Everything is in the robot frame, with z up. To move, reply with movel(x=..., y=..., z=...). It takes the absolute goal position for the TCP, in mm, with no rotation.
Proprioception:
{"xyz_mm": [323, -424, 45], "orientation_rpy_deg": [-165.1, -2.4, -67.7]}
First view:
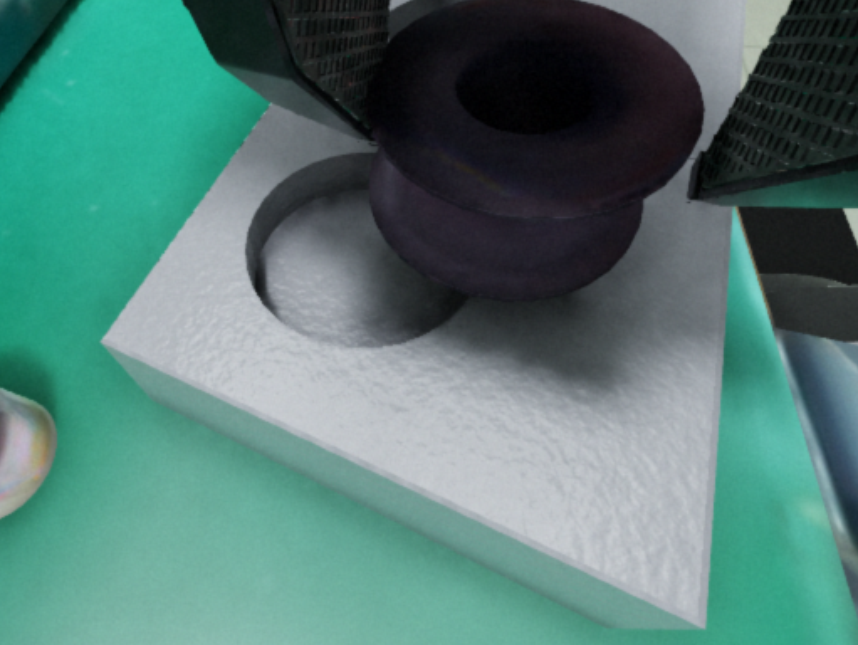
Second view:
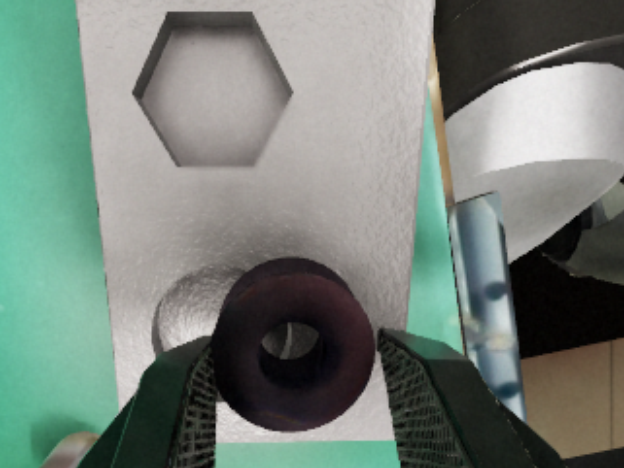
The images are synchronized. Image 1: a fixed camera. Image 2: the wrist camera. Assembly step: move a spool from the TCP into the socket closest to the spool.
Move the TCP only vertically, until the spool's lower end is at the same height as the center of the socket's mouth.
movel(x=323, y=-424, z=33)
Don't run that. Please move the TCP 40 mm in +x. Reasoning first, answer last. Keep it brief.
Now at [323, -424, 45]
Move by [40, 0, 0]
x: 323 + 40 = 363
y: -424 + 0 = -424
z: 45 + 0 = 45
Answer: movel(x=363, y=-424, z=45)
